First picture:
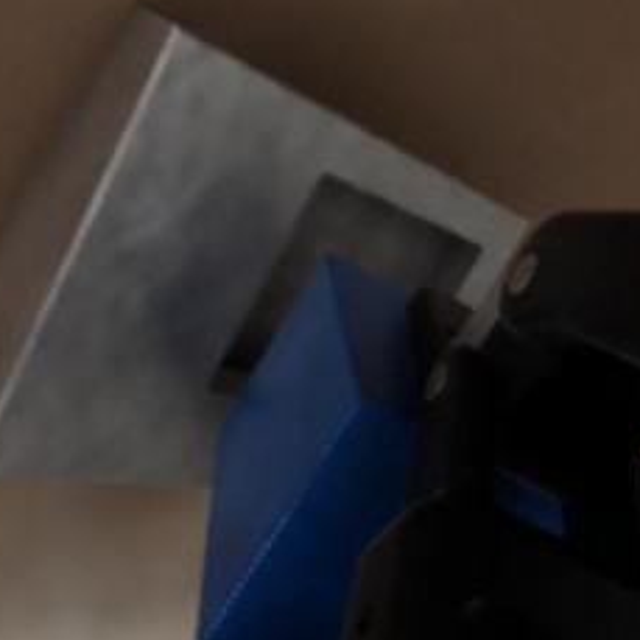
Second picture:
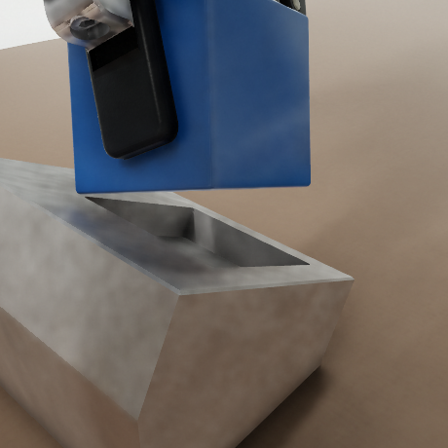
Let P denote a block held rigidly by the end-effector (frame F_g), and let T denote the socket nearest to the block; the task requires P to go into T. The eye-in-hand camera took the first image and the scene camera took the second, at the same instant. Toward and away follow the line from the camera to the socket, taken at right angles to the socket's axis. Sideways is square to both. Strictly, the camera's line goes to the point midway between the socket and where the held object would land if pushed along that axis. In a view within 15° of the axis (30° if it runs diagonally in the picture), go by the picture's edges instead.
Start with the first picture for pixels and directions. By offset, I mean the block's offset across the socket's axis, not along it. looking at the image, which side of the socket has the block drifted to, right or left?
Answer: left
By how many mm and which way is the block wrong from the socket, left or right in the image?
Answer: 9 mm left
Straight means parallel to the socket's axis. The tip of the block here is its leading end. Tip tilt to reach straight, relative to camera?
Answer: 17° toward the camera.
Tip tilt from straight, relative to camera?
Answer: 17° away from the camera.
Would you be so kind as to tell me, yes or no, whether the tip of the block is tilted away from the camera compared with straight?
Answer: Yes
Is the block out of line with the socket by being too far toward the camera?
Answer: No
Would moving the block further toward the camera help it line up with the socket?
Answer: Yes
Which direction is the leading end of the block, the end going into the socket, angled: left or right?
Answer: right
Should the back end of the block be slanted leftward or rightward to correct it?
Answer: It should be slanted rightward.
